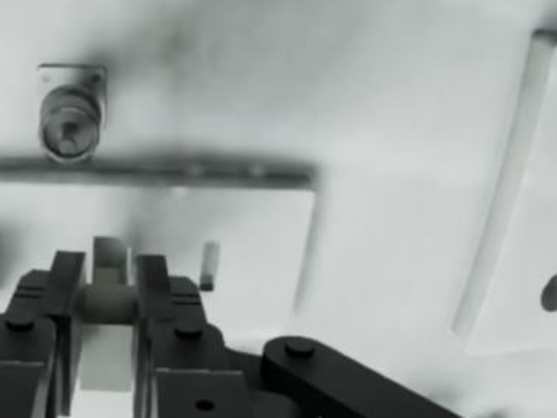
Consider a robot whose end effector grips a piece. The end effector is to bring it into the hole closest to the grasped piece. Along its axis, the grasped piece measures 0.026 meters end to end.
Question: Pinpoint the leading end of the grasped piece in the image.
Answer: [110, 294]

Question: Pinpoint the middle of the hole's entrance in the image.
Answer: [111, 266]

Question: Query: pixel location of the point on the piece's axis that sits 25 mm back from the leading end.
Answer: [106, 356]

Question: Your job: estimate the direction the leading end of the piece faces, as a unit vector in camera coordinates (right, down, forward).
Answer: [0.04, -0.44, 0.90]

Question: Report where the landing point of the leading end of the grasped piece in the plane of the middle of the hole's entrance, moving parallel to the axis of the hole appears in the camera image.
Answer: [109, 276]

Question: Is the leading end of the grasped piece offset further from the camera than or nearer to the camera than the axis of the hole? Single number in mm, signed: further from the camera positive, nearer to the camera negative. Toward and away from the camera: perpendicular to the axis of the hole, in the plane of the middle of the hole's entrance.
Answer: 3.3

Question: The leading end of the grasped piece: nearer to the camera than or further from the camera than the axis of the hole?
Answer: further

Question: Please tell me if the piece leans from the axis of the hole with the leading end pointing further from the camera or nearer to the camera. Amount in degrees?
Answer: nearer, 2°

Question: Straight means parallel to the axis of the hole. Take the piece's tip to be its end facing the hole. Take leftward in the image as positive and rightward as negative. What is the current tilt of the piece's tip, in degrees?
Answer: -3°

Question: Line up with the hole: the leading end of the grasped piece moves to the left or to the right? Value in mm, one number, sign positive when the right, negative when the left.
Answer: 0.6

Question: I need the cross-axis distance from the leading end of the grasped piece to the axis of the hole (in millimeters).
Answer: 3.4 mm
